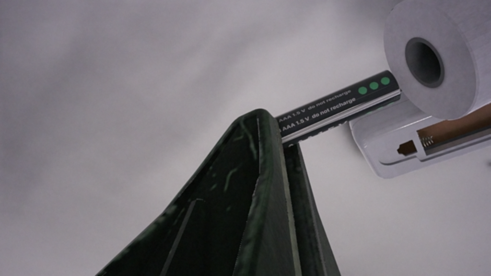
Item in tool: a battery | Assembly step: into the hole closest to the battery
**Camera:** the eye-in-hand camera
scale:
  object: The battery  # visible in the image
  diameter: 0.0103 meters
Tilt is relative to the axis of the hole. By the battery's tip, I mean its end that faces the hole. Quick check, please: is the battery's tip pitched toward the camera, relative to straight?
Yes

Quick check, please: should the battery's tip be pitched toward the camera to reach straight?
No

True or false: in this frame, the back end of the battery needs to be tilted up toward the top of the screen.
False

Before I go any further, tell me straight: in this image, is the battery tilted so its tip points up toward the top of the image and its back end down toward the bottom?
No

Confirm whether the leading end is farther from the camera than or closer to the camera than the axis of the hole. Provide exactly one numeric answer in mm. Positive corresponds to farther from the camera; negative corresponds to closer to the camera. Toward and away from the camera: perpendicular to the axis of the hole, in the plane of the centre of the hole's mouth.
-2.2

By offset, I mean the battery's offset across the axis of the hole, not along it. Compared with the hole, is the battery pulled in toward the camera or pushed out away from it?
Pulled in

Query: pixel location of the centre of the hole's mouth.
[423, 63]

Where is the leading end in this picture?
[393, 84]

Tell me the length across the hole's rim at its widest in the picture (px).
46 px

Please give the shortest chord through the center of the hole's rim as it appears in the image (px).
28 px

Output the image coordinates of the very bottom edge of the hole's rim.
[434, 83]

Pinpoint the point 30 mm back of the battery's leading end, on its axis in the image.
[301, 123]

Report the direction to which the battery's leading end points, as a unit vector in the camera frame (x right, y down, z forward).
[0.92, -0.39, -0.08]

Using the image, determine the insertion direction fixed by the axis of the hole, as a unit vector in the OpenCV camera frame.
[0.89, -0.45, 0.09]

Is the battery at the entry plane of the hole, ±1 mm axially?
No

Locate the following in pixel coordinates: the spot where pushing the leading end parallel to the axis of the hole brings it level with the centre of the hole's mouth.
[429, 65]
